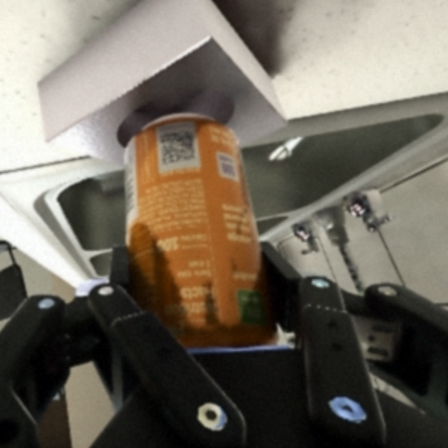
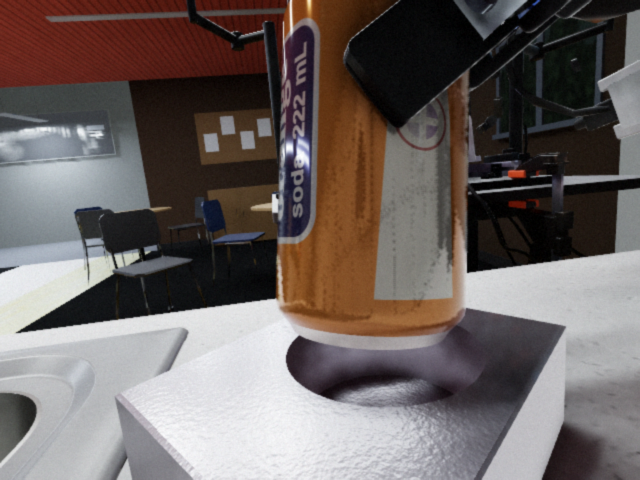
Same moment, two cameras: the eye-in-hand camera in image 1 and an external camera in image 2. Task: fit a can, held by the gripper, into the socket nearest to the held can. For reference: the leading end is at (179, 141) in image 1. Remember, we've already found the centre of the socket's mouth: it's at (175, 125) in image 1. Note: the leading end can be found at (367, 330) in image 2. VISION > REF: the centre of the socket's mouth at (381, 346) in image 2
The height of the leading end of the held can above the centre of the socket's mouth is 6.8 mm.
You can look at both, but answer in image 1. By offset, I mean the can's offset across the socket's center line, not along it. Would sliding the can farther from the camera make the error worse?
Yes

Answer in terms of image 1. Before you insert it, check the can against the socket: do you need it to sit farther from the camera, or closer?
Closer

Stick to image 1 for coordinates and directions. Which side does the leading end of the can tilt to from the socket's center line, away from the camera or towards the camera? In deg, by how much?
away, 10°

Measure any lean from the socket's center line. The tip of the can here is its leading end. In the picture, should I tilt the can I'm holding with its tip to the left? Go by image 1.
Yes
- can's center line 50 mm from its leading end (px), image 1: (189, 232)
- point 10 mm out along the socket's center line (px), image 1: (180, 143)
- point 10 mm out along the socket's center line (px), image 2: (379, 317)
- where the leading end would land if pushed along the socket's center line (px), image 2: (368, 350)
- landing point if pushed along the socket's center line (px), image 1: (176, 129)

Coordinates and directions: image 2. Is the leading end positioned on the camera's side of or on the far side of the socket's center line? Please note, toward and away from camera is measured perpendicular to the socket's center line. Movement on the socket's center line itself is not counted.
camera's side

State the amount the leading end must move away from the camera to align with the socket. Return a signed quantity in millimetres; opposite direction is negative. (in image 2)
2.2
